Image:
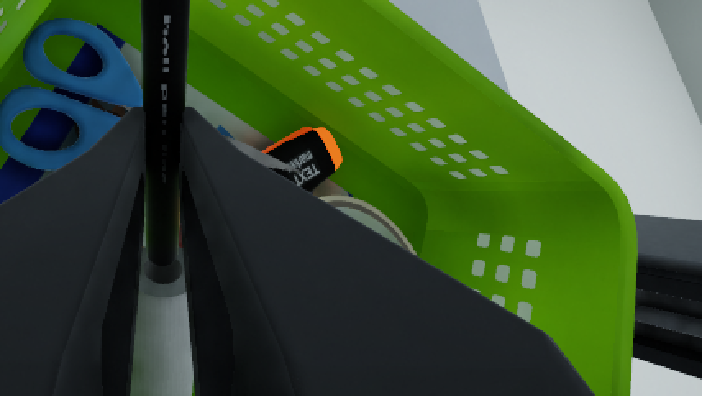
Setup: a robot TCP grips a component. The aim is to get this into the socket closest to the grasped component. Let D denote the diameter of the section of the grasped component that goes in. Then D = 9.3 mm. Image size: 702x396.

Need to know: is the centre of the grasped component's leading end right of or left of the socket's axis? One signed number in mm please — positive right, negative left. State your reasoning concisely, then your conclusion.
Leading end at (162, 251), socket at (163, 268)
Gap along the axis ≈ 3.9 mm
Pushed straight in, it lands at (161, 263)
Its miss has a component of 1.6 px left
Scale that way ≈ 3.47 px/mm
Offset = 1.6 / 3.47 = 0.5 mm
Answer: -0.5
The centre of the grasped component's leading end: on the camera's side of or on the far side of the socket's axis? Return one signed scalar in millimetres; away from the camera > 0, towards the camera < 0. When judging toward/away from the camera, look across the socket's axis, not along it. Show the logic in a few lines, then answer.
Leading end at (162, 251), socket at (163, 268)
Gap along the axis ≈ 3.9 mm
Pushed straight in, it lands at (161, 263)
Its miss has a component of 5.2 px away from the camera
Scale that way ≈ 2.6 px/mm
Offset = 5.2 / 2.6 = 2.0 mm
Answer: 2.0
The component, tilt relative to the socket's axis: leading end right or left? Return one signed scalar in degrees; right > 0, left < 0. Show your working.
Leading end at (162, 251)
50 mm back along its center line: (163, 121)
If it were straight, that would be at (167, 88)
The difference has a component of 2.4 px left
At about 4.14 px/mm, that's 2.4 / 4.14 = 0.6 mm
Its tail end leans asin(0.6 / 50) = 1° that way, so its leading end points right
Answer: 1
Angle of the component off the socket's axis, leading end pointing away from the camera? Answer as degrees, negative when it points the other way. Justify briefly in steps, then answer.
If it were straight, the component would be seen about 49° from end-on
It's seen about 32° from end-on
Its tail end leans 49 - 32 = 17° towards the camera, so its leading end points away from the camera
Answer: 17
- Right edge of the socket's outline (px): (182, 269)
